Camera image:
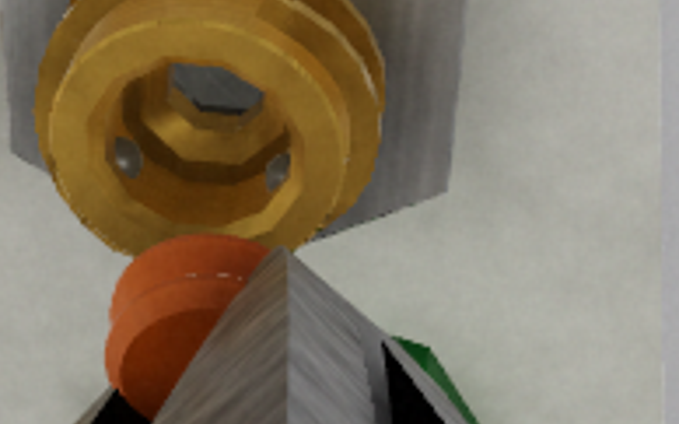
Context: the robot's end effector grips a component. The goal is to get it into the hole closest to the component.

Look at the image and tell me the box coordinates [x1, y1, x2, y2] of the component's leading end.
[112, 220, 310, 376]
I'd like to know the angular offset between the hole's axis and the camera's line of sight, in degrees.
34
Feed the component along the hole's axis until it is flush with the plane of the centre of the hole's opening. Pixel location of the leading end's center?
(241, 188)
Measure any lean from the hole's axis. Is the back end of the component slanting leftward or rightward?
It slants rightward.
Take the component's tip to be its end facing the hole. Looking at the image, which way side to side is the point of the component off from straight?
Left
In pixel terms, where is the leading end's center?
(210, 300)
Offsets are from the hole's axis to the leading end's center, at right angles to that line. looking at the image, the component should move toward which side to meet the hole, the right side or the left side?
the left side
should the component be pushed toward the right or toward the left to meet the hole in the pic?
toward the left
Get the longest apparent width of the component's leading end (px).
199
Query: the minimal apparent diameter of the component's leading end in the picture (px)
155
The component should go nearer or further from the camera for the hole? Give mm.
Nearer, 1.5 mm.
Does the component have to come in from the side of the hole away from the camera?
Yes
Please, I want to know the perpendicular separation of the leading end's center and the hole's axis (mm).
4.0
